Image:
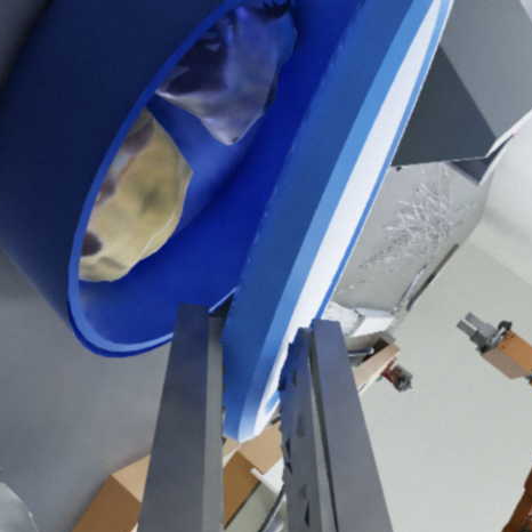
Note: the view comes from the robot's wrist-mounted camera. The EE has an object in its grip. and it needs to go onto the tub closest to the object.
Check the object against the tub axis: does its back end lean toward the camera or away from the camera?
Away
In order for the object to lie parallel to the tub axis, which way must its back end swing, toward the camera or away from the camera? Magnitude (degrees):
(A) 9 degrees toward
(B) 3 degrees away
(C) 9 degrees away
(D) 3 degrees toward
A
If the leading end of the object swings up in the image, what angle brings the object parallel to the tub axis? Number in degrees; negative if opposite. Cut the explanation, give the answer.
13
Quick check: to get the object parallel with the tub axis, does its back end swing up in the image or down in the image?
Down
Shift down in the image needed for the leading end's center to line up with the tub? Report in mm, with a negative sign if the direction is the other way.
6.1
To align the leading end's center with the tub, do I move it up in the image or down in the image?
Down
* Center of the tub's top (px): (246, 185)
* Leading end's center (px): (317, 201)
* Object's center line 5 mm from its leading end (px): (339, 211)
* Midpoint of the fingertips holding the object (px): (252, 350)
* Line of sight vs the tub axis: 67 degrees
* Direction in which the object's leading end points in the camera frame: [-0.91, -0.41, 0.04]
